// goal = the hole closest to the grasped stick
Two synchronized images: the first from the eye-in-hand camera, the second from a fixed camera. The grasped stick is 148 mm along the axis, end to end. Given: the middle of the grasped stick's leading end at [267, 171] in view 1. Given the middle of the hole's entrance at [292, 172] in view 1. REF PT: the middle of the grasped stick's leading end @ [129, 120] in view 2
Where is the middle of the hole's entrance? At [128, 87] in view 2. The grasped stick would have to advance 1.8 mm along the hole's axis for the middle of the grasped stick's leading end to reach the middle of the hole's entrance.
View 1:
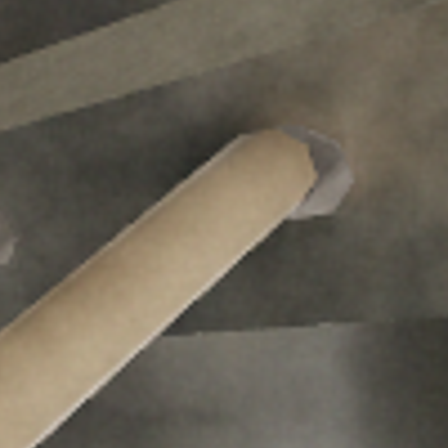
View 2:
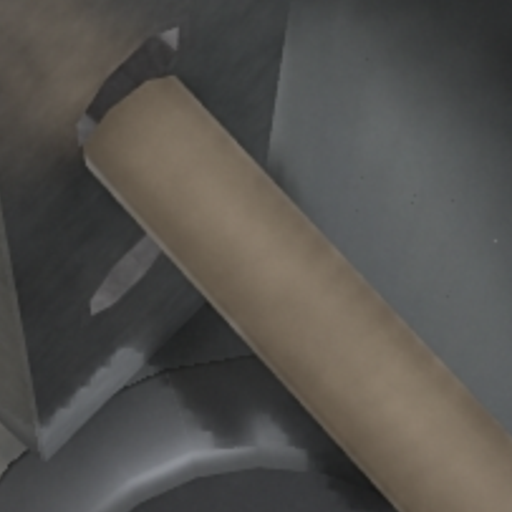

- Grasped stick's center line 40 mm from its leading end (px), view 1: [85, 328]
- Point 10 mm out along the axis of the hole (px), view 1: [251, 217]
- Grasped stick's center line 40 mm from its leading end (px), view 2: [442, 461]
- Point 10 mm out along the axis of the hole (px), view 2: [212, 162]
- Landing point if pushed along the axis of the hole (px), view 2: [114, 106]
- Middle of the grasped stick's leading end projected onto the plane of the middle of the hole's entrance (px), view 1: [275, 163]

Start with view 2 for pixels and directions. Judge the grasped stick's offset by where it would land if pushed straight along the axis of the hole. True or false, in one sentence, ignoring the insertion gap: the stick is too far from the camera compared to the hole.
True, it is too far from the camera.

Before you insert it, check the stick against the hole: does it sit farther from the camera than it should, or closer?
Farther

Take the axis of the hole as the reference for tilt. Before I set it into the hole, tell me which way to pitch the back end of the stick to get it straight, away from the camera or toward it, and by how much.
Away from the camera by 4.2°

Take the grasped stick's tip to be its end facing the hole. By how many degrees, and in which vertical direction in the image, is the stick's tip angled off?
5.4° up

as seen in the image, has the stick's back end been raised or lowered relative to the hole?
it's been lowered.

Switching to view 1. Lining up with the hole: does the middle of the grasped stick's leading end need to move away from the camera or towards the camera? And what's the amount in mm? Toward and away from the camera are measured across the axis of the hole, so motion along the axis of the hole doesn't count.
0 mm

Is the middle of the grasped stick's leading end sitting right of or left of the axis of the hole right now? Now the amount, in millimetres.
Left, 2 mm

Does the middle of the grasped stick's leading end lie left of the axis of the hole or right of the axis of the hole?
Left
